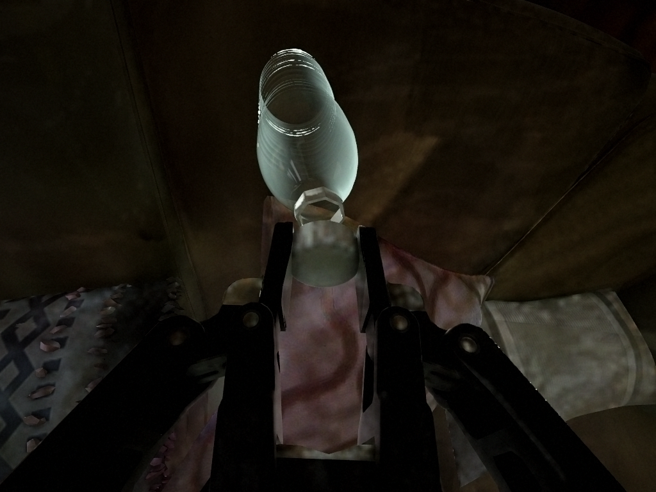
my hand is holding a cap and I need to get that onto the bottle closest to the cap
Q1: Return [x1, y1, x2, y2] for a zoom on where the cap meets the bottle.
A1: [260, 160, 410, 310]
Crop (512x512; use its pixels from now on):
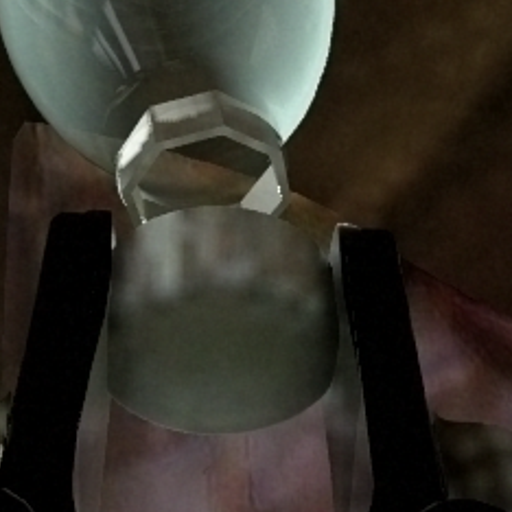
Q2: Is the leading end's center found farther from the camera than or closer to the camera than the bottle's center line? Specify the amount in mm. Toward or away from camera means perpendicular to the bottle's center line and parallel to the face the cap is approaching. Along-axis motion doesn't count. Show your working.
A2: Leading end at (216, 293), bottle at (208, 197)
Gap along the axis ≈ 20.6 mm
Pushed straight on, it lands at (197, 186)
Its miss has a component of 12.1 px closer to the camera
Scale that way ≈ 5.39 px/mm
Offset = 12.1 / 5.39 = 2.2 mm
Answer: 2.2 mm closer
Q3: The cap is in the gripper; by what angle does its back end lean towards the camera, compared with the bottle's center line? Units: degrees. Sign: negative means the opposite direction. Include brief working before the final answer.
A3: Leading end at (216, 293)
10 mm back along its center line: (217, 355)
If it were straight, that would be at (228, 355)
The difference has a component of 1.3 px closer to the camera
At about 5.34 px/mm, that's 1.3 / 5.34 = 0.2 mm
Its back end leans asin(0.2 / 10) = 1° that way, so its leading end points farther from the camera
Answer: +1
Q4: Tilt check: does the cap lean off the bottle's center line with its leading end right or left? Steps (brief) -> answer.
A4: Leading end at (216, 293)
10 mm back along its center line: (217, 355)
If it were straight, that would be at (228, 355)
The difference has a component of 11.1 px left
At about 8.51 px/mm, that's 11.1 / 8.51 = 1.3 mm
Its back end leans asin(1.3 / 10) = 7° that way, so its leading end points right
Answer: right
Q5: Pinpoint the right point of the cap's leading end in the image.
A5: (335, 282)
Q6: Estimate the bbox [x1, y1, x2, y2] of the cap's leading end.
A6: [97, 203, 334, 367]
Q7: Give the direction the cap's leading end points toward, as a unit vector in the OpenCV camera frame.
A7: [-0.01, -0.73, 0.69]
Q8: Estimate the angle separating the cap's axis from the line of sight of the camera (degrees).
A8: 47
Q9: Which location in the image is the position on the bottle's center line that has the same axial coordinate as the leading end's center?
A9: (229, 303)
